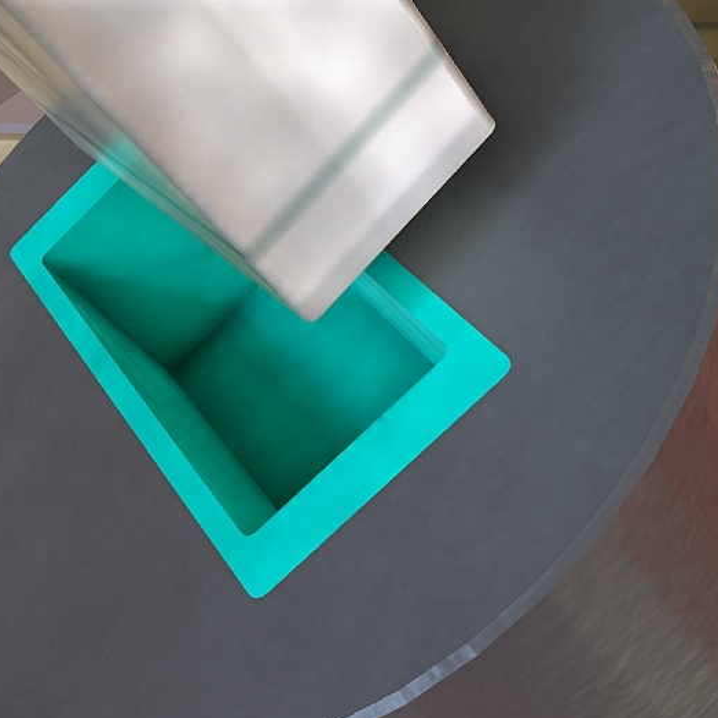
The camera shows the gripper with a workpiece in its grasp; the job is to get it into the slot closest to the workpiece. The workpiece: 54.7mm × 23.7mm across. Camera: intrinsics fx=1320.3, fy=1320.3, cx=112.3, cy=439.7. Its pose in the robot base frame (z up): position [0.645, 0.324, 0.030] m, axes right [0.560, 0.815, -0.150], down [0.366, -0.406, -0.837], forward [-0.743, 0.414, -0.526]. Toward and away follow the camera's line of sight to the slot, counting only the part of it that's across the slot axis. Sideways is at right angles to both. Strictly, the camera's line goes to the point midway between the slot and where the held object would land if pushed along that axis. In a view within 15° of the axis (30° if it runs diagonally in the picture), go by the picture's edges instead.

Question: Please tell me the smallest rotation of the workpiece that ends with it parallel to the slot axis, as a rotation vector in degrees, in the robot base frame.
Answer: [1, 3, 2]

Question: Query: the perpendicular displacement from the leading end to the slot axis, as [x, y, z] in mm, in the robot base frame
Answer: [-1.3, -12.2, -8.5]

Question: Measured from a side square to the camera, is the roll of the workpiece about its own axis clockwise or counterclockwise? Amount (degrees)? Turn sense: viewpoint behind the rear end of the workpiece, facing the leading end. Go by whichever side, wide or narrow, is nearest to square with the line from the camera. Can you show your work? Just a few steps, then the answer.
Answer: Across its leading end, its midline runs from (176, 222) to (333, 50)
Square to the camera, that would run from (169, 214) to (342, 57)
So it's rolled about 10° counterclockwise
So: Counterclockwise, 10 degrees

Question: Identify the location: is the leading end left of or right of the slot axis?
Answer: Right

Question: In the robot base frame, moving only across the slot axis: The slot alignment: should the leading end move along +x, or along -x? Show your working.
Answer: Move right ≈ -14.6 mm, along [0.29, 0.79, 0.55]
Move farther from the camera ≈ -3.1 mm, along [-0.96, 0.24, 0.17]
x: -14.6 × 0.29 + -3.1 × -0.96 = -1.3 mm
So: -x

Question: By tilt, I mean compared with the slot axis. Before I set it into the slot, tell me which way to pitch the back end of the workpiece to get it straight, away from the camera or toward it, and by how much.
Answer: Toward the camera by 4°

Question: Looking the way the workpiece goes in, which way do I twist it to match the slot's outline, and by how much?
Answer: Clockwise, 5°

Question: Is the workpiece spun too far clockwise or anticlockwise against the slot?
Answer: anticlockwise

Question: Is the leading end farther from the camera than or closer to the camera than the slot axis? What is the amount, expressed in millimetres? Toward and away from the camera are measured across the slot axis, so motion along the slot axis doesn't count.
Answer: Farther, 3.1 mm

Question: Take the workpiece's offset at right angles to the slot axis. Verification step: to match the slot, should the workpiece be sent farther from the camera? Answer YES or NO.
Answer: NO

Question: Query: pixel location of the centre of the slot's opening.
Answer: (213, 297)

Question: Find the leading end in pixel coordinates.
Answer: (254, 137)

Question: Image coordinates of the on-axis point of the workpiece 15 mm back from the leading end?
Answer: (168, 39)

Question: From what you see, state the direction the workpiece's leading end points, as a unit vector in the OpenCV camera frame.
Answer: [0.62, 0.50, 0.61]

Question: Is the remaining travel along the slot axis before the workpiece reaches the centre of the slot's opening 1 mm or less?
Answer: No

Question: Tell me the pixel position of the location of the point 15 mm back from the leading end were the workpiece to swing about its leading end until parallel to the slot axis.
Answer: (173, 42)

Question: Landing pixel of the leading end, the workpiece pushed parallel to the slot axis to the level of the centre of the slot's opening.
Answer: (299, 190)

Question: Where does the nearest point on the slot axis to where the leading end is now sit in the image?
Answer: (163, 249)
